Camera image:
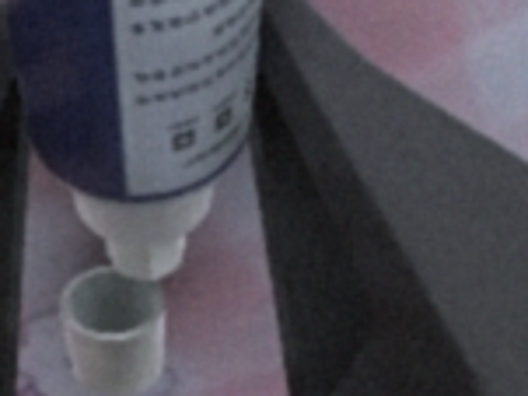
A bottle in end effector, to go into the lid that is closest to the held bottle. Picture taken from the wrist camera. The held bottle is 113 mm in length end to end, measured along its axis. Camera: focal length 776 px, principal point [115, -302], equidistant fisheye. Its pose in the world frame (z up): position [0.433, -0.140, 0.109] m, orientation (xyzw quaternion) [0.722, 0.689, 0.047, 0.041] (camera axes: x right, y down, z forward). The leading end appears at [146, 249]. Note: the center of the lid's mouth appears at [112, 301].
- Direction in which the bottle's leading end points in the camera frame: [0.05, 0.93, 0.36]
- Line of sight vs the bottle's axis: 28°
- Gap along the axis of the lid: 5 mm
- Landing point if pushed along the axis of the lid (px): [147, 265]
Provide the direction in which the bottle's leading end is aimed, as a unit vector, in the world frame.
[0.97, 0.01, -0.24]
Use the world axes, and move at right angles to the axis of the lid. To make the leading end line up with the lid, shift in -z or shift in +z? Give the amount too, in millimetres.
+z, 9 mm
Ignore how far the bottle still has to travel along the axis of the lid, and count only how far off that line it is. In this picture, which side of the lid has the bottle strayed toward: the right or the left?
It has strayed toward the right.
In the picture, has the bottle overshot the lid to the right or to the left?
It has overshot to the right.
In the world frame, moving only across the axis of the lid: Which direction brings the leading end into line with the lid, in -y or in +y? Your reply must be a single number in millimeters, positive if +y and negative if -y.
-6
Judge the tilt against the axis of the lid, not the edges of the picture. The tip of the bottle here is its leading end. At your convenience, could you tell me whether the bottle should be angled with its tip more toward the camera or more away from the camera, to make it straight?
Toward
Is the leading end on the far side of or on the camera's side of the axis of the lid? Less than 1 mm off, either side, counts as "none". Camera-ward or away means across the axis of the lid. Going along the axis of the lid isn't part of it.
Far side
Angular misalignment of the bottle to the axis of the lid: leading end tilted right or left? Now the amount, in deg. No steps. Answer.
Right, 1°
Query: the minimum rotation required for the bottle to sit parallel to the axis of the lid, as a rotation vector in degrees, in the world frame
[0, -14, -1]
